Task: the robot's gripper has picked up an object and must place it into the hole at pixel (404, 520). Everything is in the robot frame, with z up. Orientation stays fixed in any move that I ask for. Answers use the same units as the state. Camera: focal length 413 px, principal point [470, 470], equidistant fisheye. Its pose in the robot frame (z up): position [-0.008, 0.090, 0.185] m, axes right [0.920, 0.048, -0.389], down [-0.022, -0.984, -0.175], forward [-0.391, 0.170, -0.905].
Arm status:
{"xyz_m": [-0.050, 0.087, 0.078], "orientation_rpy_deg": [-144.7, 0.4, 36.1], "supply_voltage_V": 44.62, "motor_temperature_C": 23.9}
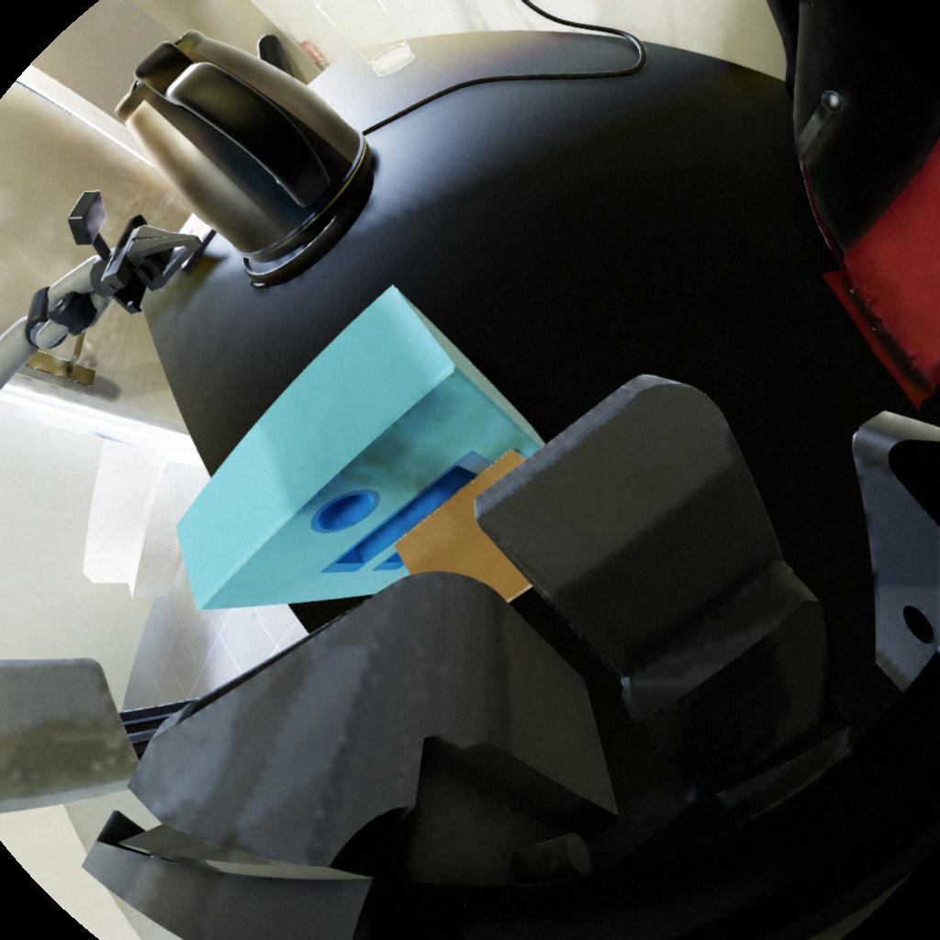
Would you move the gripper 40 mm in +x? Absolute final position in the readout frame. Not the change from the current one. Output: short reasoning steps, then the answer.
Now at [-0.050, 0.087, 0.078]
Move by [0.040, 0.000, 0.000]
x: -0.050 + 0.040 = -0.010
y: 0.087 + 0.000 = 0.087
z: 0.078 + 0.000 = 0.078
Answer: [-0.010, 0.087, 0.078]
